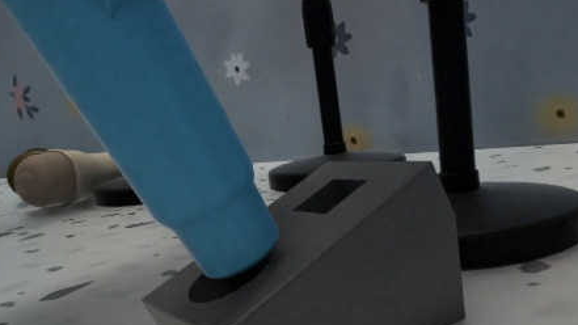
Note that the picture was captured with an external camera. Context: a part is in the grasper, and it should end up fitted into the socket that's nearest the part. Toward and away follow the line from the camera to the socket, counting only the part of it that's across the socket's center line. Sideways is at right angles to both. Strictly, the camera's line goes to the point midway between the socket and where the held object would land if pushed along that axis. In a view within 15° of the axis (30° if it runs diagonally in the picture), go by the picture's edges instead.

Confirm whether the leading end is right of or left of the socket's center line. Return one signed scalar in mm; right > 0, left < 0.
5.5
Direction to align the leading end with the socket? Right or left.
left
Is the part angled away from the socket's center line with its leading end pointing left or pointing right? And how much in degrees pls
1 deg right
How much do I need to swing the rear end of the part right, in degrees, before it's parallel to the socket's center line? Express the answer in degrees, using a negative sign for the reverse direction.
1
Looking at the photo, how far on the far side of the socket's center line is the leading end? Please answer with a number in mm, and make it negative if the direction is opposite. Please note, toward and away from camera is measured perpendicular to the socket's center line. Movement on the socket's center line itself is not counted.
-3.9
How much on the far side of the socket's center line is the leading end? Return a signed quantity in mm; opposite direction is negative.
-3.9
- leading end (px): (244, 255)
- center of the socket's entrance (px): (230, 272)
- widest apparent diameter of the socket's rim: 97 px
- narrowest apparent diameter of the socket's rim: 35 px
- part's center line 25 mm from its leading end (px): (196, 178)
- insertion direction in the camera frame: [0.42, 0.85, 0.33]
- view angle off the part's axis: 69 deg
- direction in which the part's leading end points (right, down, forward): [0.44, 0.84, 0.34]
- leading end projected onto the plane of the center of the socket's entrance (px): (250, 266)
